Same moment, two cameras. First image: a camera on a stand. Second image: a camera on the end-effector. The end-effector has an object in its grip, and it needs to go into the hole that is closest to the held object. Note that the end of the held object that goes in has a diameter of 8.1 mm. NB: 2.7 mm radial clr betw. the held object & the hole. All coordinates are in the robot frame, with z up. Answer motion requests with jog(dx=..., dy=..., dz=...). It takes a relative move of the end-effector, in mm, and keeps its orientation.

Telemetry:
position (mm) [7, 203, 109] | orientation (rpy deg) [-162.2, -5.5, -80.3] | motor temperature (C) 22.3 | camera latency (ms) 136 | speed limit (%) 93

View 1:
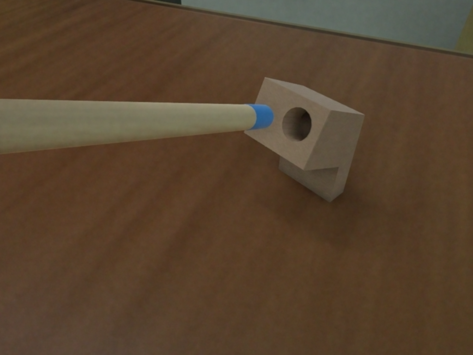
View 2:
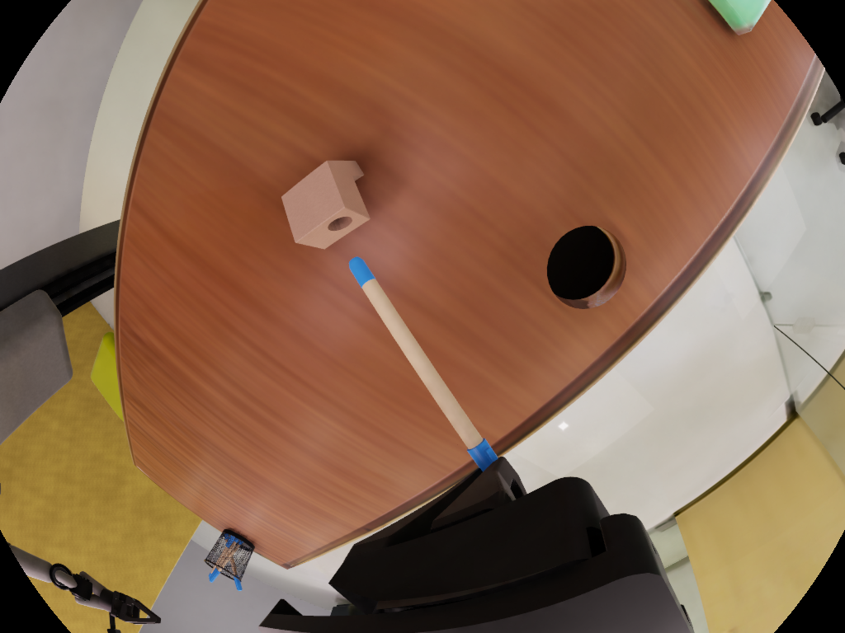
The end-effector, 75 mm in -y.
jog(dx=0, dy=-75, dz=0)
